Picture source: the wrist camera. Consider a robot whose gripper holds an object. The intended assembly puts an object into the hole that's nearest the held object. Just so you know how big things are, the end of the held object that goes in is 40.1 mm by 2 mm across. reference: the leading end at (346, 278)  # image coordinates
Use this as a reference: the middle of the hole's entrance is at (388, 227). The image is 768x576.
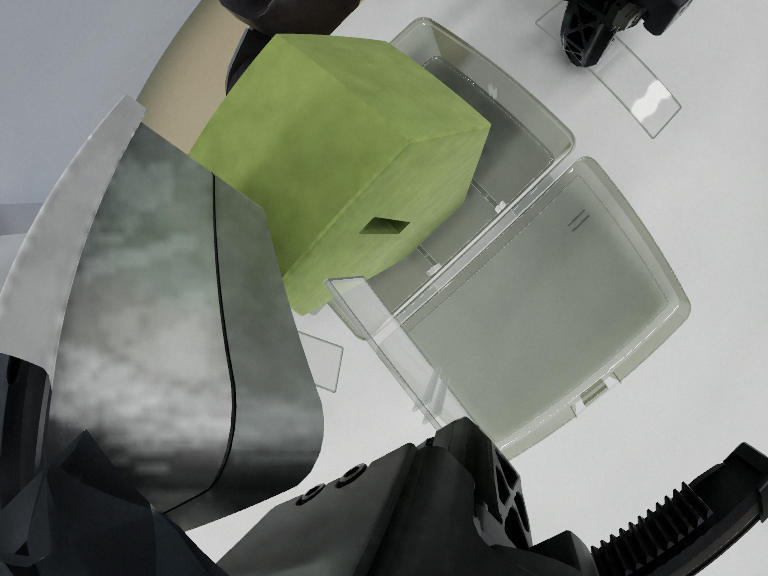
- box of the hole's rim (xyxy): [357, 216, 410, 234]
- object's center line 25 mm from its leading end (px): (385, 330)
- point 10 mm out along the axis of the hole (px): (407, 247)
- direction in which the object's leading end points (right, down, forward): [-0.60, -0.79, 0.11]
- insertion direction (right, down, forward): [-0.66, -0.74, 0.10]
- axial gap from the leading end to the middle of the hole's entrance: 2 mm
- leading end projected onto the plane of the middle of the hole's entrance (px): (343, 274)
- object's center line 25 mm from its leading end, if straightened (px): (389, 327)
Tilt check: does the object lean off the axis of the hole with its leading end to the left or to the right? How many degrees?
right, 4 deg
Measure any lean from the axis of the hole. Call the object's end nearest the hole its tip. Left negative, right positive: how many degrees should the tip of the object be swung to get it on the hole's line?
-4°
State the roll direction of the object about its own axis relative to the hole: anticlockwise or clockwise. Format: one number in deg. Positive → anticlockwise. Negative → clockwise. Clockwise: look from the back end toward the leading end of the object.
-6
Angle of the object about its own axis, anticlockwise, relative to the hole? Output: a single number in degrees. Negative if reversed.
-6
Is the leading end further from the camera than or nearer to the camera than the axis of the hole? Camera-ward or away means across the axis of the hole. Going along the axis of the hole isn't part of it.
further
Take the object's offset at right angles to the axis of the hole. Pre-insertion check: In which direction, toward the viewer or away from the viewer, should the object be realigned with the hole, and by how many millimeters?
Toward the viewer, 9 mm
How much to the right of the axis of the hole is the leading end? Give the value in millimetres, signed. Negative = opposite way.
-24
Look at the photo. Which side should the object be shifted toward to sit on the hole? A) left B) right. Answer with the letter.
B
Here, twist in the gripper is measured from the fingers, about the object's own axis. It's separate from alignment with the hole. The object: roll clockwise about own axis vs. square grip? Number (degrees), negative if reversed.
-1
